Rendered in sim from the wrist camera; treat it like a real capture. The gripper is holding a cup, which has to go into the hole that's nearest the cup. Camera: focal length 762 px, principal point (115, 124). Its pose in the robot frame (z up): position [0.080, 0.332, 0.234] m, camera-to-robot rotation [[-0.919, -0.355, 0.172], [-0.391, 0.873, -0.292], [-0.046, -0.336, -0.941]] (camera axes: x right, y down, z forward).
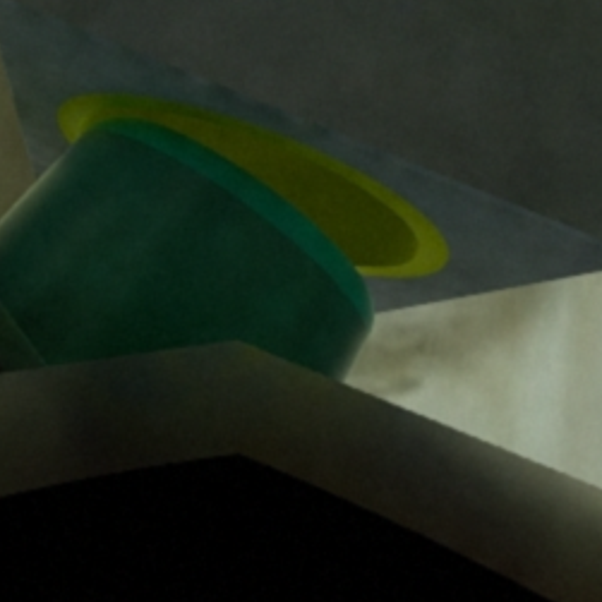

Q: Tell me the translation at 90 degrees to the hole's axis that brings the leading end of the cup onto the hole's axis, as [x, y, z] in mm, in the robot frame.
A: [-0.3, 0.0, -7.1]

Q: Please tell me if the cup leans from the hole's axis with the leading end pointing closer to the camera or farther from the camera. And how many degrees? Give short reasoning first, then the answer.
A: If it were straight, the cup would be seen about 76° from end-on
It's seen about 75° from end-on
Its rear end leans 76 - 75 = 1° closer to the camera, so its leading end points farther from the camera
Answer: Farther, 1°

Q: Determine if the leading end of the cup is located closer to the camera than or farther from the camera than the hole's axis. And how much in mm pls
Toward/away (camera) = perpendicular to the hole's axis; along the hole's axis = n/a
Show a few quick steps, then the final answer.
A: Leading end at (227, 220), hole at (238, 194)
Gap along the axis ≈ 7.6 mm
Pushed straight in, it lands at (241, 185)
Its miss has a component of 9.8 px closer to the camera
Scale that way ≈ 1.38 px/mm
Offset = 9.8 / 1.38 = 7.1 mm
Answer: Closer, 7.1 mm

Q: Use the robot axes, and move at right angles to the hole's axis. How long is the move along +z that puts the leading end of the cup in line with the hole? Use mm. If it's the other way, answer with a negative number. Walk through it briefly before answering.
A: Move right ≈ 0.2 mm, along [-1.00, 0.00, 0.01]
Move farther from the camera ≈ 7.1 mm, along [-0.01, 0.00, -1.00]
z: 0.2 × 0.01 + 7.1 × -1.0 = -7.1 mm
Answer: -7.1

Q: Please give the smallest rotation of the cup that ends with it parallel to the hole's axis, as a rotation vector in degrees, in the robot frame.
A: [-2, 0, 14]

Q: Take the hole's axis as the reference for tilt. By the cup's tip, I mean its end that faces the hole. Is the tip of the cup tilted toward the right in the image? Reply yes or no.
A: yes

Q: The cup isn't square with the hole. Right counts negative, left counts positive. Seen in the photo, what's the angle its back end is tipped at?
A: 14°

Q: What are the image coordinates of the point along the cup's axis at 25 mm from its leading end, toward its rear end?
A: (151, 326)

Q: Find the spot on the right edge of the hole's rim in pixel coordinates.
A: (410, 261)

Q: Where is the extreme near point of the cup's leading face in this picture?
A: (248, 169)

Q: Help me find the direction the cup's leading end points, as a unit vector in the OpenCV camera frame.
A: [0.60, -0.75, 0.27]

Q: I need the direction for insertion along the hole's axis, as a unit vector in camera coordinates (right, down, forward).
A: [0.39, -0.87, 0.29]

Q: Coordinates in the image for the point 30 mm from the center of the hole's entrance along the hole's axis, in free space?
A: (185, 333)

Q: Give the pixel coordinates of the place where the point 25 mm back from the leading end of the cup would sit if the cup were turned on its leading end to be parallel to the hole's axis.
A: (180, 343)
